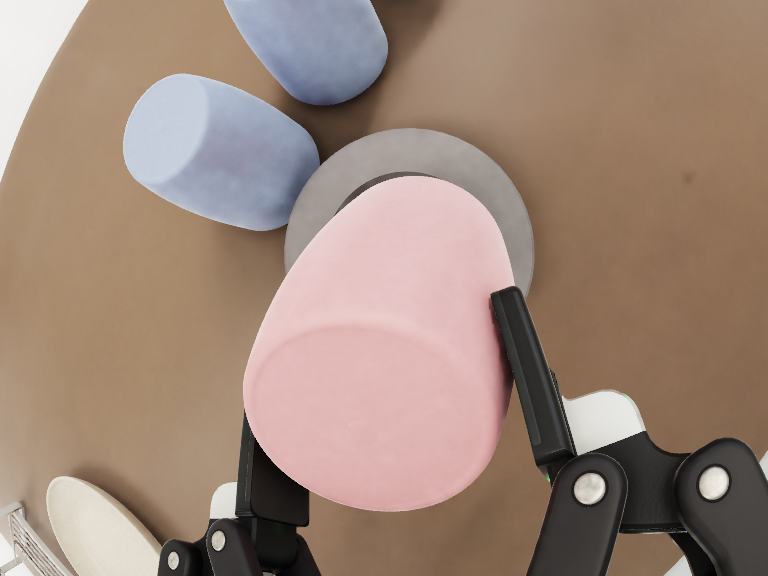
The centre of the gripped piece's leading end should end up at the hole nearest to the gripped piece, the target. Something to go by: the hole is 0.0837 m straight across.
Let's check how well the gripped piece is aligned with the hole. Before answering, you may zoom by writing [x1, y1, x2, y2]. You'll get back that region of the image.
[120, 0, 580, 460]
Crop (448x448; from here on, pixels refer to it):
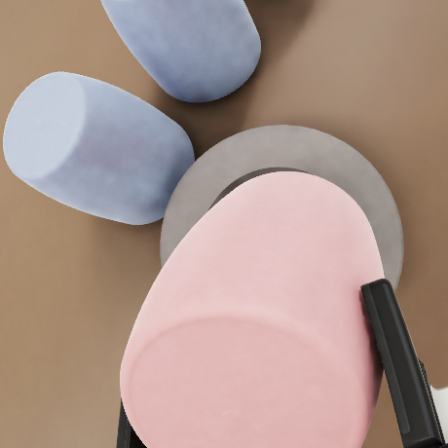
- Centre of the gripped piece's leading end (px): x=288, y=259
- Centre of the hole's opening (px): x=276, y=246
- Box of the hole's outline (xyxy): [200, 167, 357, 326]
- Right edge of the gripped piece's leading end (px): x=376, y=260
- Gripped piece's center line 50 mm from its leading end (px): x=273, y=308
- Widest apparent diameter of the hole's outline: 160 px
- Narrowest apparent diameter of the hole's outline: 157 px
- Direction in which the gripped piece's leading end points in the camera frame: [0.17, -0.36, 0.92]
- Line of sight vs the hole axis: 7.9°
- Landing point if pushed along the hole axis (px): x=294, y=259
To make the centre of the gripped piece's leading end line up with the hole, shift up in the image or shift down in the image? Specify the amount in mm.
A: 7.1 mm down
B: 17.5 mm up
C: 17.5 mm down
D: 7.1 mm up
D
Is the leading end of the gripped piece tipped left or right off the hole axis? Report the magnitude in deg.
0.0°
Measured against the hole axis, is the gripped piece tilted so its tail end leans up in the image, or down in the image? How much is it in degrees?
Down, 18.1°
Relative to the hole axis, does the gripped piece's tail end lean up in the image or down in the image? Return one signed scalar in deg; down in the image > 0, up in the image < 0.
18.1
